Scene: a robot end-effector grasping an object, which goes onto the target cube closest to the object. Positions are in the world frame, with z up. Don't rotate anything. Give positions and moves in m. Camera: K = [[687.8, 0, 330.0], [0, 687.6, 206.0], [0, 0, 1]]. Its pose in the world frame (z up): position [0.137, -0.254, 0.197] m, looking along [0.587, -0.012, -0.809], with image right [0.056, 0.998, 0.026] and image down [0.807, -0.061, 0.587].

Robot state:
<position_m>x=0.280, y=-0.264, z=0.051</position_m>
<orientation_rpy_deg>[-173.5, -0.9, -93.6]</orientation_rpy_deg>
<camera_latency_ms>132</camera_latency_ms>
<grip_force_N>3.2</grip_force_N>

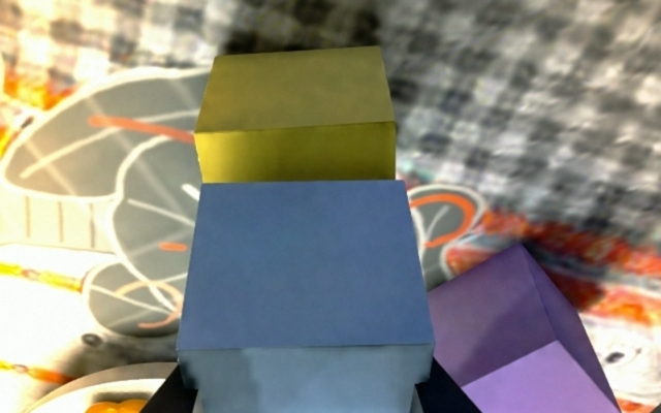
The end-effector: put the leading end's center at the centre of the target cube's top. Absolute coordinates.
x=0.271, y=-0.264, z=0.039
